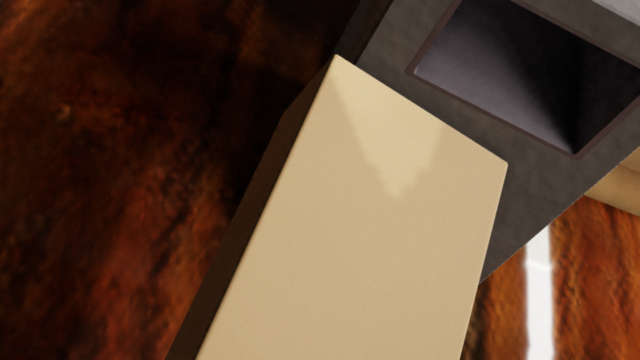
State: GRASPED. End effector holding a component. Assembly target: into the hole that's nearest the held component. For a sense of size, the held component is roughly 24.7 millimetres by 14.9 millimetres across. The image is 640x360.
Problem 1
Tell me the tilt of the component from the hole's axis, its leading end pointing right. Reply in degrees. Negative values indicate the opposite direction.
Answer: 4.2
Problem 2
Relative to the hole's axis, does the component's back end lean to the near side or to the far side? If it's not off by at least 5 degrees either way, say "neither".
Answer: Far side
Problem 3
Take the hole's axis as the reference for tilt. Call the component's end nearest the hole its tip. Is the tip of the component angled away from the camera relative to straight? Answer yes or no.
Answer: no
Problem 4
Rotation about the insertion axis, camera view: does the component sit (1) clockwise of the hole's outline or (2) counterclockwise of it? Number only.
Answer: 1
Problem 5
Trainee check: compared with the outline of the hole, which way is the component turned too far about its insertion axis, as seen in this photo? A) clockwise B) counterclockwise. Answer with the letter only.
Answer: A
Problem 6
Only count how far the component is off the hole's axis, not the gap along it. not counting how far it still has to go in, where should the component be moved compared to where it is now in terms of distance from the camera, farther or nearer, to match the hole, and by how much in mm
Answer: farther, 0.8 mm
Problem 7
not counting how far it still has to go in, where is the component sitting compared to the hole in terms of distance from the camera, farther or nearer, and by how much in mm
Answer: nearer, 0.8 mm
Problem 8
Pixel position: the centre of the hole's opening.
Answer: x=528, y=75
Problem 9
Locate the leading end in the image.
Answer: x=392, y=136
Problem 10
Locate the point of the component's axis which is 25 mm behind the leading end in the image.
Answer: x=326, y=315
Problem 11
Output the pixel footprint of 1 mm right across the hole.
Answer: 7.6
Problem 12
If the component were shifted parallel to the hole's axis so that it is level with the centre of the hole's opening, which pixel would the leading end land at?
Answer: x=416, y=51
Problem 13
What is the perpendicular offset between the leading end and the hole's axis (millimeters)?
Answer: 15.5 mm
